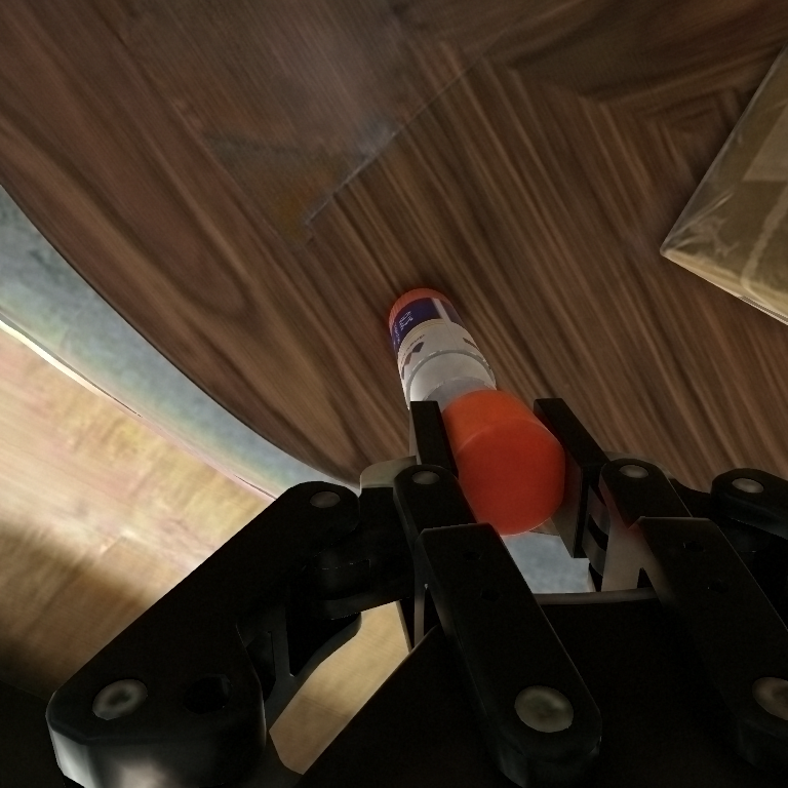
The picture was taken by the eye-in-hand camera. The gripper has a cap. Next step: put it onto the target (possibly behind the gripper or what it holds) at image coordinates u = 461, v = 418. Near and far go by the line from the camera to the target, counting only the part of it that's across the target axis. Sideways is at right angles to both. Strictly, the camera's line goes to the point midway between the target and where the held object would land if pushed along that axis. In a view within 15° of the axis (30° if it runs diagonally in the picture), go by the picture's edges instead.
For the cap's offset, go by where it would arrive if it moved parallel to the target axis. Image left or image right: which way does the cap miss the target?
Image right
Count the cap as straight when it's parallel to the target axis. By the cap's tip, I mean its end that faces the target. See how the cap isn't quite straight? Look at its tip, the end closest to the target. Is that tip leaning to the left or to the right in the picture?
Left
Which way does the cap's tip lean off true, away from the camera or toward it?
Away
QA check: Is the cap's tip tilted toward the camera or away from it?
The tip is tilted 6° away from the camera.
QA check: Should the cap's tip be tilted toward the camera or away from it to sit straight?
The tip should be tilted 6° toward the camera.
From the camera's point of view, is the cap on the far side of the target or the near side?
The far side
